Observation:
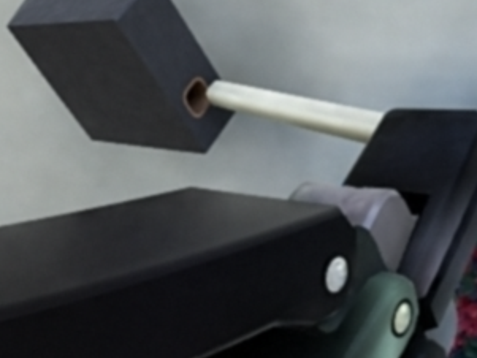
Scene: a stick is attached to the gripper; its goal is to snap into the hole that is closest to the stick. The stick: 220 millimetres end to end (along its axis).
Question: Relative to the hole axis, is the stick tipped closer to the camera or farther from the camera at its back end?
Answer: Closer
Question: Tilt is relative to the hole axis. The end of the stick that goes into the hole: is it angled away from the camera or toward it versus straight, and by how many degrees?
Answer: Away from the camera, 9.4°
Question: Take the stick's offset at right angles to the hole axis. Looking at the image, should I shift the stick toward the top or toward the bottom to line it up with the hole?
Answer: Shift it toward the bottom of the image.
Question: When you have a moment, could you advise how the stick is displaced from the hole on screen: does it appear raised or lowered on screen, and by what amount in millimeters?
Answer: Raised, 1 mm
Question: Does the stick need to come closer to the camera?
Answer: Yes.
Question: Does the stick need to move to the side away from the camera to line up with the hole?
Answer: No
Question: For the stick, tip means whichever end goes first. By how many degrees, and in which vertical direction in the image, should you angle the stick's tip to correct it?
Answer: 7.0° down
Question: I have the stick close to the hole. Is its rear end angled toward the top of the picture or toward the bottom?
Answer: Bottom
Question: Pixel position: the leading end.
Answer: [215, 92]
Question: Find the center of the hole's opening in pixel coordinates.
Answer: [197, 97]
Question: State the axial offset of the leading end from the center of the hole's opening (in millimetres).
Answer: 3
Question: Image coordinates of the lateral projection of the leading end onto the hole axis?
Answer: [206, 97]
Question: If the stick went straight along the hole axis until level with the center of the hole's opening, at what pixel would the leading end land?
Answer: [206, 92]
